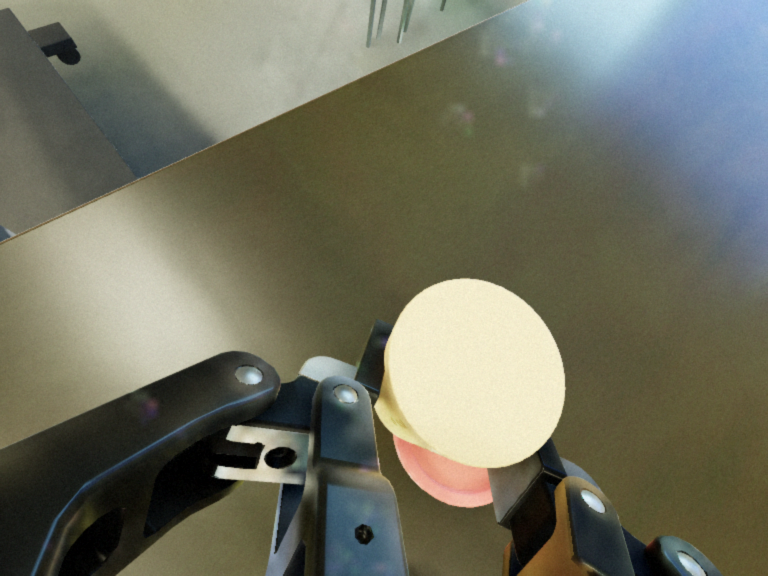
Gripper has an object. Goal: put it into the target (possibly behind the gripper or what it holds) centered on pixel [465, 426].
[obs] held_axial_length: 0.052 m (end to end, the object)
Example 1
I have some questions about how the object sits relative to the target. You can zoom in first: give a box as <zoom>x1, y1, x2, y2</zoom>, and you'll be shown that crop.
<zoom>260, 166, 670, 576</zoom>
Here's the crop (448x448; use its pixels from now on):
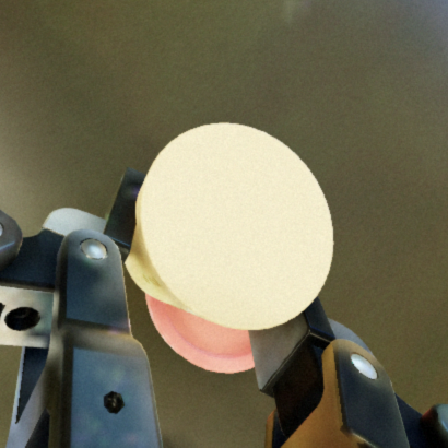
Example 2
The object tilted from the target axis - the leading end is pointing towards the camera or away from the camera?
Towards
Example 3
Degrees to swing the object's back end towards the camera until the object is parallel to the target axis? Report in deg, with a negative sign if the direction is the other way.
2
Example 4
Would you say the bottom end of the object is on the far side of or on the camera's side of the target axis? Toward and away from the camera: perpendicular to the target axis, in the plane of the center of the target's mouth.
Camera's side
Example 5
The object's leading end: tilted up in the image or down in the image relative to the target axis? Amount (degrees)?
Down, 2°
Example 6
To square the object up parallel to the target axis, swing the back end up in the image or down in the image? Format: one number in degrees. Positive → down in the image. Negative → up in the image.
2
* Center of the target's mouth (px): [224, 284]
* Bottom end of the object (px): [174, 244]
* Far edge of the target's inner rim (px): [285, 278]
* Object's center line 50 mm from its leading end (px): [236, 217]
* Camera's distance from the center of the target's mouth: 15.0 cm
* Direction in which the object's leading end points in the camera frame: [-0.19, 0.38, 0.91]
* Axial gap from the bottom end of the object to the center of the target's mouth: 3.1 mm
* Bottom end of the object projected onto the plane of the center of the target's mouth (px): [172, 245]
